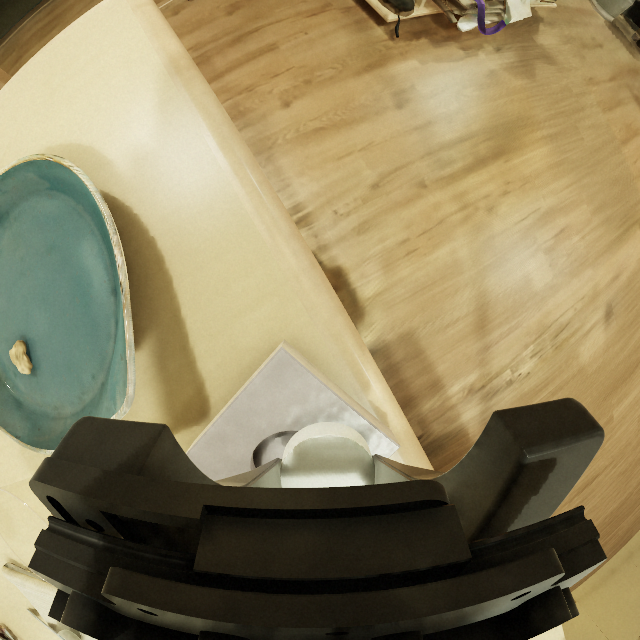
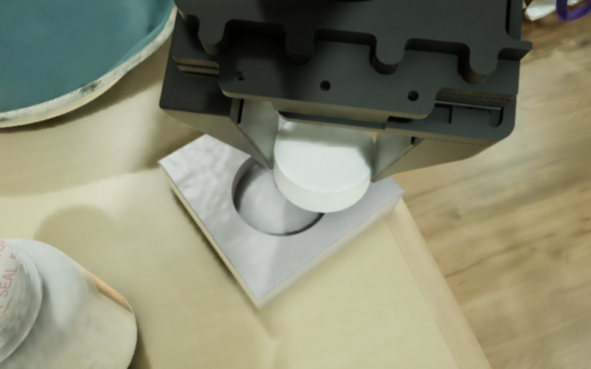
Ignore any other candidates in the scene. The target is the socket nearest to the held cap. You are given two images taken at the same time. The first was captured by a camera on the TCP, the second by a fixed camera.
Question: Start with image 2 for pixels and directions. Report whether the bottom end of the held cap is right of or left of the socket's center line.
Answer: right

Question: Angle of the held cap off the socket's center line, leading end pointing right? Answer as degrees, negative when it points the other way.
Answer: 2

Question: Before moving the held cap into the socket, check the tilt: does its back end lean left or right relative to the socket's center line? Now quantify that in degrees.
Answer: 2° left

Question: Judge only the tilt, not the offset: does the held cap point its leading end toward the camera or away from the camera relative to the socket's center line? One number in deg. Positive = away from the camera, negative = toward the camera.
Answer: -5

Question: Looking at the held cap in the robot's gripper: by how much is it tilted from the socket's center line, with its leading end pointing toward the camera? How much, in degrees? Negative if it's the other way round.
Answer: 5

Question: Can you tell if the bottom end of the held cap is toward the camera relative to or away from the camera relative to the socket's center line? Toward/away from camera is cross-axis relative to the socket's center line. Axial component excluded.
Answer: away
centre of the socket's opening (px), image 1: (293, 468)
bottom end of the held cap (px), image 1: (327, 462)
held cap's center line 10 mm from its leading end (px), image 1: (327, 471)
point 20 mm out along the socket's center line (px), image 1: (292, 490)
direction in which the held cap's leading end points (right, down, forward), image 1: [-0.01, -0.03, 1.00]
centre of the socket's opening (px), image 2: (281, 189)
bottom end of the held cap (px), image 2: (322, 170)
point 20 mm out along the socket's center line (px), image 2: (281, 168)
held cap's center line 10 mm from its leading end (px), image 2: (323, 157)
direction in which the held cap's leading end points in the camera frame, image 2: [-0.01, 0.54, 0.84]
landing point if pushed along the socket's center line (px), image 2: (320, 179)
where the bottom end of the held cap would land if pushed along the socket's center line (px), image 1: (326, 454)
